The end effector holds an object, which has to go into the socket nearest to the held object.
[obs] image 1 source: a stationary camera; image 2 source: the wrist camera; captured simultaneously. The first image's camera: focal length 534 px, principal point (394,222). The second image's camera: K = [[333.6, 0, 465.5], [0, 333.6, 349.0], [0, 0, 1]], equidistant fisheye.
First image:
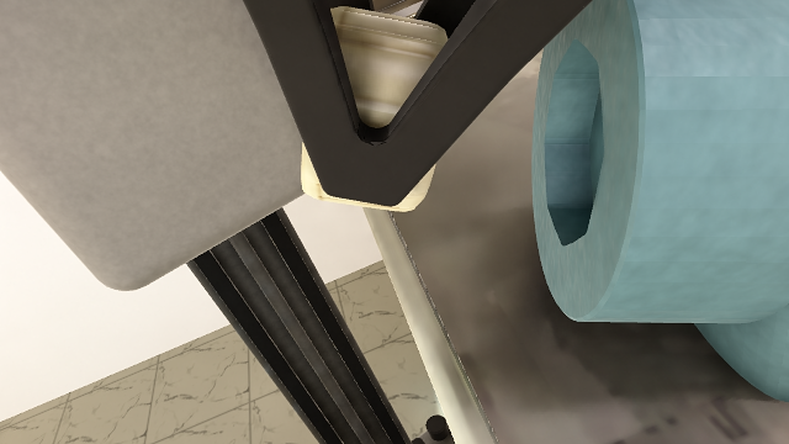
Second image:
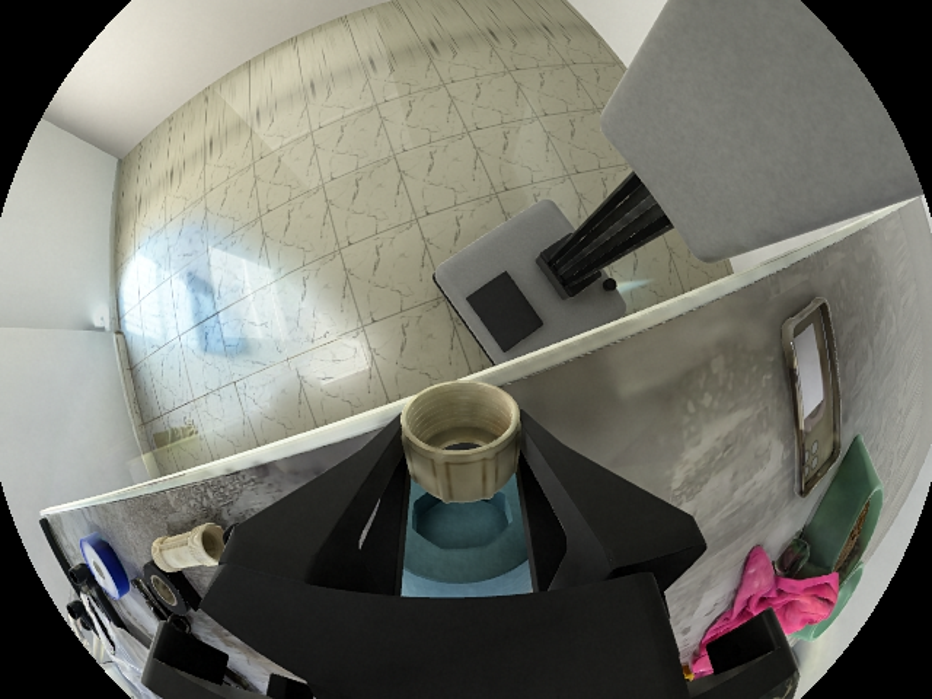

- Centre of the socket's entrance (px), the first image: (568,146)
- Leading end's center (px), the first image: (434,123)
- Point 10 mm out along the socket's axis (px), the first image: (520,146)
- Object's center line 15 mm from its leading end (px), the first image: (364,111)
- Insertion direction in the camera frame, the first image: [1.00, 0.00, -0.04]
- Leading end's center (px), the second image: (463,465)
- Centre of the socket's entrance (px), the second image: (461,511)
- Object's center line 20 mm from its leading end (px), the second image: (460,423)
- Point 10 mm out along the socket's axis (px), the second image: (459,494)
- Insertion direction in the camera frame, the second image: [0.05, 0.95, 0.29]
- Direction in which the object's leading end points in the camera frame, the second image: [0.05, 0.88, 0.47]
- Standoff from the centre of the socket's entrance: 28.3 mm
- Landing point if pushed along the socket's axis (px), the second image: (467,518)
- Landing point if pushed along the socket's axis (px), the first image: (569,123)
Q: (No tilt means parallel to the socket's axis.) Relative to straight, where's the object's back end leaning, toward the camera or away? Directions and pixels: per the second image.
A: It's leaning toward the camera.
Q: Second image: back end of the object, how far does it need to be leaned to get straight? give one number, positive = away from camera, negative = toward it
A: +11°
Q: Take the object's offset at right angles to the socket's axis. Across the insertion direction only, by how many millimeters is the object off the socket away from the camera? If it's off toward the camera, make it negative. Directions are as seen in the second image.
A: -4.2 mm
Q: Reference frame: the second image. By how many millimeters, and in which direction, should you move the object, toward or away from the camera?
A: 4.2 mm away from the camera
